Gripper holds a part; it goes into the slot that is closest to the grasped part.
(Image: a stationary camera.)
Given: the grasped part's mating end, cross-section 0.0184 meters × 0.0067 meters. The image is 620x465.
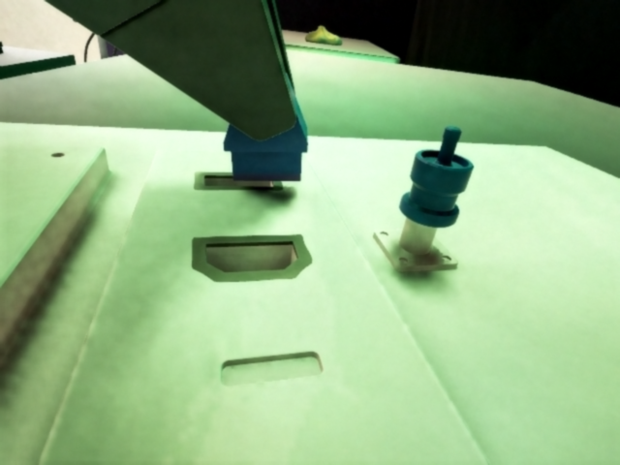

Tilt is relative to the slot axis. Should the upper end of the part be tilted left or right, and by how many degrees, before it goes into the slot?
Right, 5 degrees
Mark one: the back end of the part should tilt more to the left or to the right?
right
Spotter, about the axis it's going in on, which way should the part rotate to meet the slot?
Counterclockwise
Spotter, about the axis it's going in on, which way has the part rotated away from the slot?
Clockwise
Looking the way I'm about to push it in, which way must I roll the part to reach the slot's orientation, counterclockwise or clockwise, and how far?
Counterclockwise, 10°.
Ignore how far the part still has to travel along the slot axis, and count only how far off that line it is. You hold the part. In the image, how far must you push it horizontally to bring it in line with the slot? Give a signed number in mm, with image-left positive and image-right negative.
+8.0 mm
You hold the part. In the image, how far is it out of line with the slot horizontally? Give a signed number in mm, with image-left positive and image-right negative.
-8.0 mm
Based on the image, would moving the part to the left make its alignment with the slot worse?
No
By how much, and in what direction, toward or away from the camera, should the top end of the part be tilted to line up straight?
10° away from the camera
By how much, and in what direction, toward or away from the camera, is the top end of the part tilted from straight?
10° toward the camera
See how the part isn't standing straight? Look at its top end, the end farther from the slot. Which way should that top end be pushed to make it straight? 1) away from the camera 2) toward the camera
1
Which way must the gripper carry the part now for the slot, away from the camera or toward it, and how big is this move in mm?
Away from the camera, 2.7 mm.
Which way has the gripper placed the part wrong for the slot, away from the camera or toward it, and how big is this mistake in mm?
Toward the camera, 2.7 mm.
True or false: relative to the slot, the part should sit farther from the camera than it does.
True
